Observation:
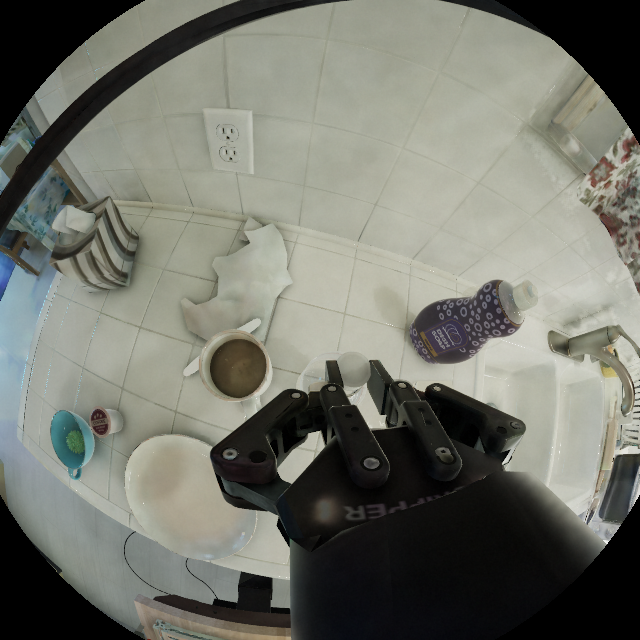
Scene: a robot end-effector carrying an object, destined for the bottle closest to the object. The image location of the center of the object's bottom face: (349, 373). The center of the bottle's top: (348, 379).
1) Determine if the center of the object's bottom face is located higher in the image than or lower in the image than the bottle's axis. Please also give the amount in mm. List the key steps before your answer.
Leading end at (349, 373), bottle at (348, 379)
Gap along the axis ≈ 12.7 mm
Pushed straight on, it lands at (345, 374)
Its miss has a component of 5.4 px toward the top of the picture
Scale that way ≈ 1.31 px/mm
Offset = 5.4 / 1.31 = 4.1 mm
=> higher, 4.1 mm
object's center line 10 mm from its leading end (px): (352, 369)
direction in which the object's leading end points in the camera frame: [-0.08, 0.41, 0.91]
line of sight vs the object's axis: 17 degrees
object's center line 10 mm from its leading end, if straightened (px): (353, 371)
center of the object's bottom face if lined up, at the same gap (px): (352, 378)
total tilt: 8 degrees
